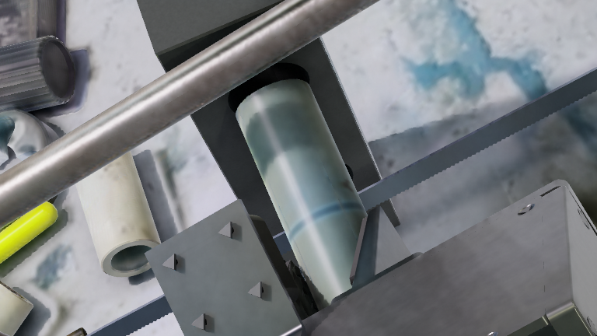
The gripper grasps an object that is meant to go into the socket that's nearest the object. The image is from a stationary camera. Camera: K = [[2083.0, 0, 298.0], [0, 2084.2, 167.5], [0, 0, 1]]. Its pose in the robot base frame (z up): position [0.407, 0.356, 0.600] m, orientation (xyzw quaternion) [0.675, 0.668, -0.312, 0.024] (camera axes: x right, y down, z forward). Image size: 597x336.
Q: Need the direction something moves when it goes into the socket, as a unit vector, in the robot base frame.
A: [-0.90, -0.43, 0.00]
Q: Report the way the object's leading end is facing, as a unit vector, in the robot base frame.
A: [-0.89, -0.42, 0.16]
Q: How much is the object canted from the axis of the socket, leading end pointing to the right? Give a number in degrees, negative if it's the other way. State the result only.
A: -2
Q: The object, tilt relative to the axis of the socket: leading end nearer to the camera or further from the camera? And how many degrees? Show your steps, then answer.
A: Leading end at [272, 100]
50 mm back along its center line: [334, 242]
If it were straight, that would be at [323, 233]
The difference has a component of 13.7 px further from the camera
At about 1.77 px/mm, that's 13.7 / 1.77 = 7.7 mm
Its tail end leans asin(7.7 / 50) = 9° that way, so its leading end points nearer to the camera
Final answer: Nearer, 9°
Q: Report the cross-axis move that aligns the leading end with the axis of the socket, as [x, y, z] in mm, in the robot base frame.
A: [-0.1, 0.1, 0.1]
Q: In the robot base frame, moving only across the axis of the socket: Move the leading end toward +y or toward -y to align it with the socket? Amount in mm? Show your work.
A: Move to the right ≈ 0.1 mm, along [-0.41, 0.87, -0.29]
Move further from the camera ≈ -0.1 mm, along [0.12, -0.26, -0.96]
y: 0.1 × 0.87 + -0.1 × -0.26 = 0.1 mm
Final answer: +y, 0.1 mm
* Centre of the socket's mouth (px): [269, 90]
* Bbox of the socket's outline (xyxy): [228, 62, 309, 117]
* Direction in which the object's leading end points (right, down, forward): [-0.37, -0.84, 0.41]
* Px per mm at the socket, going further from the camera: 1.9
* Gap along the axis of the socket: 3.9 mm
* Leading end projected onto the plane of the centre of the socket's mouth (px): [268, 91]
